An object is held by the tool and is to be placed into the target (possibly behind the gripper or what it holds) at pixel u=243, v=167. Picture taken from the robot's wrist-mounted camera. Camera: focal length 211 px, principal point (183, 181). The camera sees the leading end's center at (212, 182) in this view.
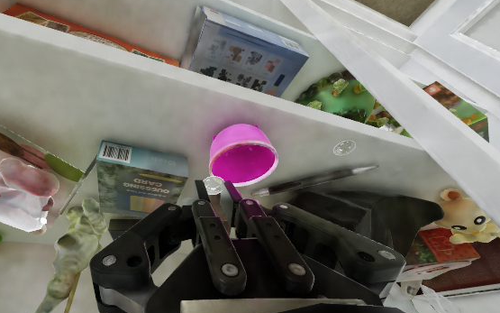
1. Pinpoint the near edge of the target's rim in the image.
(241, 146)
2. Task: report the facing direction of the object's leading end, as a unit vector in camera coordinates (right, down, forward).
[-0.03, -0.73, 0.68]
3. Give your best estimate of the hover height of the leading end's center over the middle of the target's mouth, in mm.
14.8 mm
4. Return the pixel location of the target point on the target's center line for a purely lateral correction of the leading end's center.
(246, 181)
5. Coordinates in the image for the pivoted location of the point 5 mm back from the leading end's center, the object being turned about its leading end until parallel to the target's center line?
(213, 187)
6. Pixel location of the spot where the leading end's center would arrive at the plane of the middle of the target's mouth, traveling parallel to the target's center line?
(210, 168)
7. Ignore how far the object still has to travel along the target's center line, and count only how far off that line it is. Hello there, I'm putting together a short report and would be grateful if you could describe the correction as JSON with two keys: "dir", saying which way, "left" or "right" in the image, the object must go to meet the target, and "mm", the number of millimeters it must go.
{"dir": "right", "mm": 26.8}
